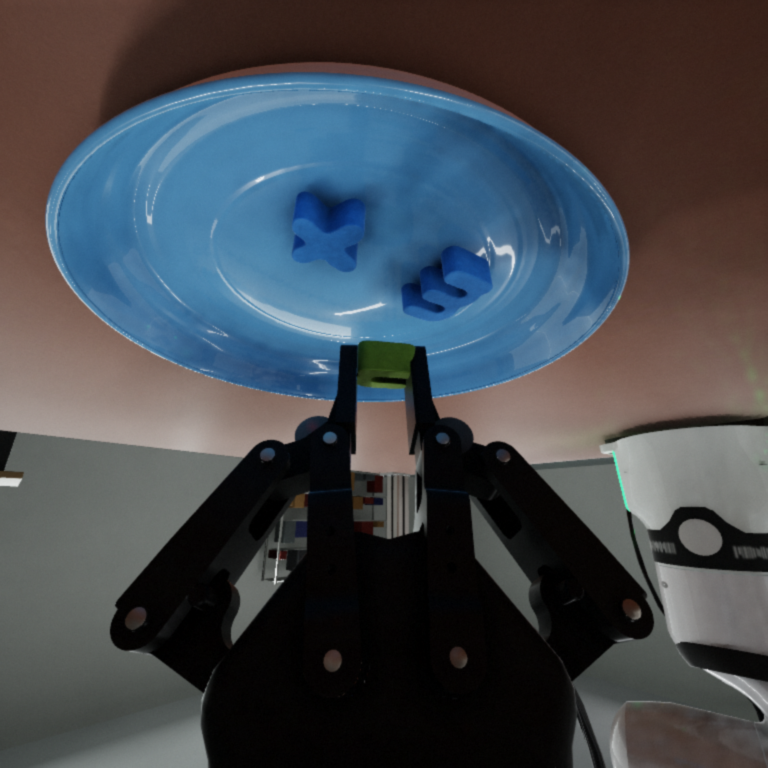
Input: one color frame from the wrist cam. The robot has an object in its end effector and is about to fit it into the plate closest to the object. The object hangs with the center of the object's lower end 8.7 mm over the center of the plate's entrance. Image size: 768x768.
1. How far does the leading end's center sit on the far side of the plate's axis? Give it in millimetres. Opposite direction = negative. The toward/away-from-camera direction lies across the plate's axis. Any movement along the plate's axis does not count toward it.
-3
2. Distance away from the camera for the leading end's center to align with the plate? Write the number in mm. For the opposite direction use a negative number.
+3
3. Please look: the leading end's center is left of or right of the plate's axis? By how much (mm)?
13 mm right
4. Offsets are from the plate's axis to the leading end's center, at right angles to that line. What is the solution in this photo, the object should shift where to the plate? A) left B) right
A
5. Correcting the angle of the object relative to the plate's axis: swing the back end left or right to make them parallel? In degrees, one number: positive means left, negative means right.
0
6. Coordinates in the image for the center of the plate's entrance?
(352, 335)
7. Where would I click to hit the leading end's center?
(383, 352)
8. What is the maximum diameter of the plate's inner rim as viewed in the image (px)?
565
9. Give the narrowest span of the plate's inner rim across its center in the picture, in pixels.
303
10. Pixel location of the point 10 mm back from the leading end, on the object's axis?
(383, 375)
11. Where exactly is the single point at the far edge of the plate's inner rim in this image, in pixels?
(356, 401)
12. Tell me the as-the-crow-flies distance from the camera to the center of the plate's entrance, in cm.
16.2 cm
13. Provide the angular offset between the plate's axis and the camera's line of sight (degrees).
64
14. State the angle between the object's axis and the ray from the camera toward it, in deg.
67
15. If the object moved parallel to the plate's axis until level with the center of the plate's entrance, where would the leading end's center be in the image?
(383, 333)
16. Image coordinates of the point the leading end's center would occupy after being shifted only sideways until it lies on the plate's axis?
(351, 354)
